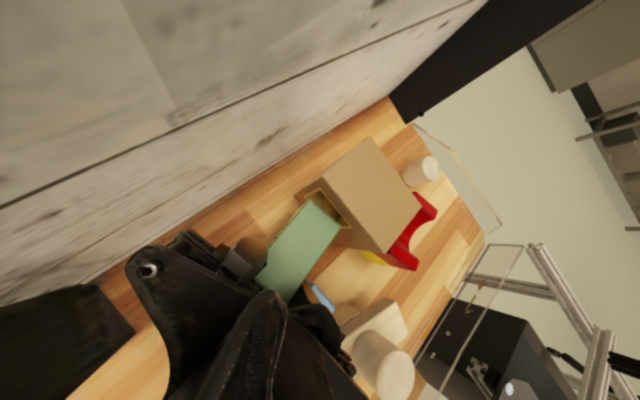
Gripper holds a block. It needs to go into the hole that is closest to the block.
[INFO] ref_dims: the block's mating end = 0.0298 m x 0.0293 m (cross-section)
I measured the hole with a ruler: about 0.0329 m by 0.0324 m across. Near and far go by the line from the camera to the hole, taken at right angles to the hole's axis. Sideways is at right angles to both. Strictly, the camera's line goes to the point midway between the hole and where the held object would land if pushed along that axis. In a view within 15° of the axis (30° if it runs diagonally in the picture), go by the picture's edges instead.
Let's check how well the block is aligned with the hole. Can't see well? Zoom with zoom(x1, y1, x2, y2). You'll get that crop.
zoom(230, 150, 380, 300)
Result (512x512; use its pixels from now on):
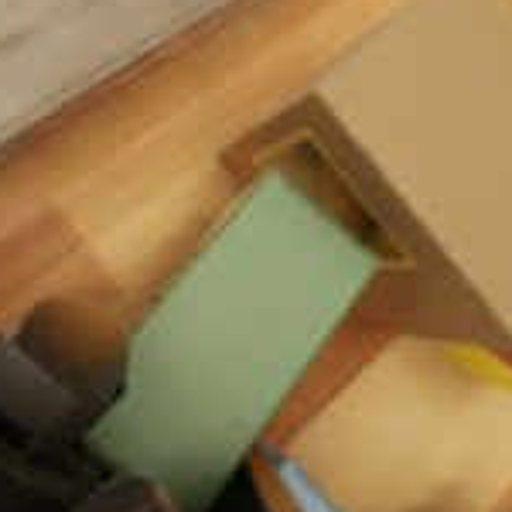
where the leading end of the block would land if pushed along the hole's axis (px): [329, 202]

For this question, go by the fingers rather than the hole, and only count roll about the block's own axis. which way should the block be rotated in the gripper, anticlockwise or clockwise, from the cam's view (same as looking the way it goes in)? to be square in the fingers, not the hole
clockwise

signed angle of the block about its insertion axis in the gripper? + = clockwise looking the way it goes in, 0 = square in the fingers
-6.3°
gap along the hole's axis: 6.8 mm
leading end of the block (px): [308, 222]

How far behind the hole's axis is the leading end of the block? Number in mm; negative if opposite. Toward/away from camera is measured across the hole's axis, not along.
-2.7

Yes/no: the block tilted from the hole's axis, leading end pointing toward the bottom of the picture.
no

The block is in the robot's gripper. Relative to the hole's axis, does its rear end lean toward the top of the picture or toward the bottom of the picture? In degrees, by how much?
7.3° down
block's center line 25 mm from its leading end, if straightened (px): [224, 302]
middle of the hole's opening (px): [327, 206]

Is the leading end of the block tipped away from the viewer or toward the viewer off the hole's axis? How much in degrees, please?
0.0°

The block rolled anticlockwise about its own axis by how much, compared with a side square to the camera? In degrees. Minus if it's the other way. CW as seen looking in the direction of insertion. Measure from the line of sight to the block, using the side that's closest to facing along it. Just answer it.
-8.3
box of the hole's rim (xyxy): [259, 136, 408, 263]
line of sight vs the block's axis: 70.9°
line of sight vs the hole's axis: 68.7°

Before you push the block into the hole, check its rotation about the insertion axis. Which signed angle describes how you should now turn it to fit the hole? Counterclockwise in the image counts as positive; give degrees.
-5.9°

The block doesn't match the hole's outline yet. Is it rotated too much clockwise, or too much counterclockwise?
It's rotated too much counterclockwise.
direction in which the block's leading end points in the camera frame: [0.59, -0.71, 0.38]
